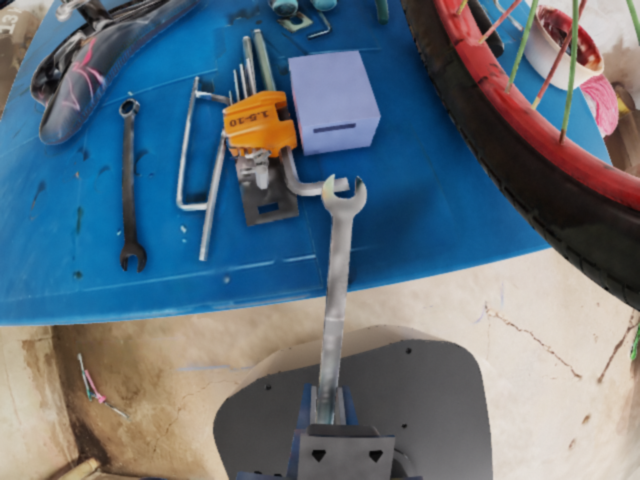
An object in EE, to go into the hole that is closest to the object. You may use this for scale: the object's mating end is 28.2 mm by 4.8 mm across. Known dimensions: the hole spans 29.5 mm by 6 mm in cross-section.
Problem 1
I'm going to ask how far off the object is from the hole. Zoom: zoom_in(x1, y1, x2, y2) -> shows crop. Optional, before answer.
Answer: zoom_in(230, 110, 530, 410)
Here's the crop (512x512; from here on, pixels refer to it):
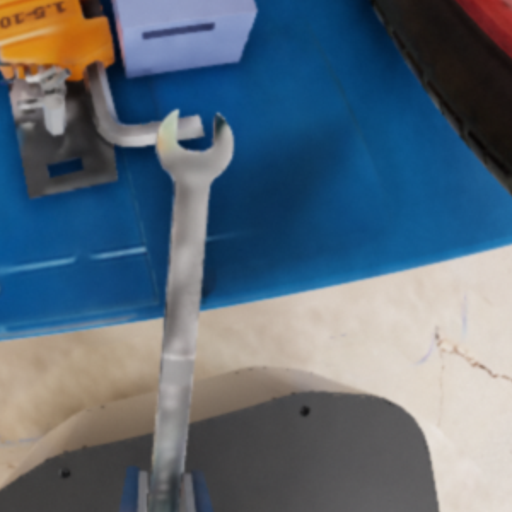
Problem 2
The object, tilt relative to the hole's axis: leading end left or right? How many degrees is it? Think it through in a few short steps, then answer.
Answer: Leading end at (196, 112)
50 mm back along its center line: (186, 248)
If it were straight, that would be at (225, 246)
The difference has a component of 38.6 px left
At about 2.85 px/mm, that's 38.6 / 2.85 = 13.5 mm
Its back end leans asin(13.5 / 50) = 16° that way, so its leading end points right
Answer: 16° right
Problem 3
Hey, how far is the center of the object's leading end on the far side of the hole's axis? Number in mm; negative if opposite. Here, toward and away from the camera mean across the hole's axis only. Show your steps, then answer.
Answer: Leading end at (196, 112), hole at (178, 30)
Gap along the axis ≈ 36.4 mm
Pushed straight in, it lands at (177, 28)
Its miss has a component of 2.9 px towards the camera
Scale that way ≈ 1.23 px/mm
Offset = 2.9 / 1.23 = 2.4 mm
Answer: -2.4
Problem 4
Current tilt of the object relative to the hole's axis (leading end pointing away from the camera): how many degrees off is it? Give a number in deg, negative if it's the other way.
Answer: -3
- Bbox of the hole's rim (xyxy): [141, 22, 215, 40]
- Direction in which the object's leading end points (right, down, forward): [0.08, -0.99, 0.08]
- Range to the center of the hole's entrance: 21.0 cm
